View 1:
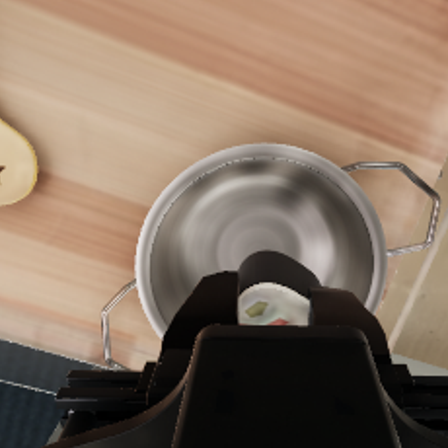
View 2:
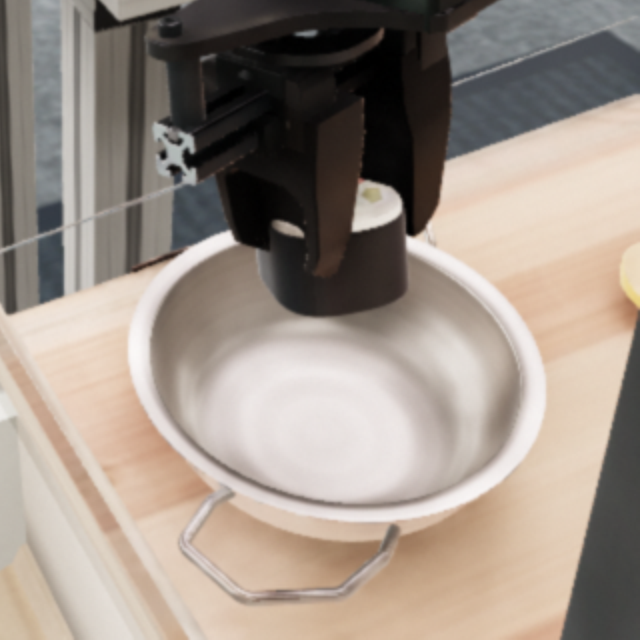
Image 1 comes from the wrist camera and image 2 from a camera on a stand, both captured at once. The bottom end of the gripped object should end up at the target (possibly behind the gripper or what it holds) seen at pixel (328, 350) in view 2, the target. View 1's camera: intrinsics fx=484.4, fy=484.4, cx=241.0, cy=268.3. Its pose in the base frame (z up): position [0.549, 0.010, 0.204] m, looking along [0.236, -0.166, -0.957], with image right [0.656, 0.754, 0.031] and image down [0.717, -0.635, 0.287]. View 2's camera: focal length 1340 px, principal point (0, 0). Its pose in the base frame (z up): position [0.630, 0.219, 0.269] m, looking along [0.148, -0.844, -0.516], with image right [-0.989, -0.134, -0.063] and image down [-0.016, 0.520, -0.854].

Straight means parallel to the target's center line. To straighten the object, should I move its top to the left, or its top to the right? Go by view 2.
Top to the right

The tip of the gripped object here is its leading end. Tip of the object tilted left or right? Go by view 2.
Right

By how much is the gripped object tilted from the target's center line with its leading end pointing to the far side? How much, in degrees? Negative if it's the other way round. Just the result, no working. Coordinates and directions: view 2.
-11
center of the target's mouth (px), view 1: (262, 274)
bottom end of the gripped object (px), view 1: (269, 295)
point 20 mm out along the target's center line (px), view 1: (267, 291)
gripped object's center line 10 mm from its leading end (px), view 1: (269, 312)
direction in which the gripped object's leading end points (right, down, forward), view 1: [0.05, -0.50, 0.86]
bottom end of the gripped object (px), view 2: (333, 278)
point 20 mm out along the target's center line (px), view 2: (334, 287)
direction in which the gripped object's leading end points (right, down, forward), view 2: [0.16, 0.94, 0.30]
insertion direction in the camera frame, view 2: [0.06, 0.85, 0.52]
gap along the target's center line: 23.0 mm
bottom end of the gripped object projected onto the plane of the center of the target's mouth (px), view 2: (326, 351)
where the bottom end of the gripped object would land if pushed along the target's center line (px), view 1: (264, 274)
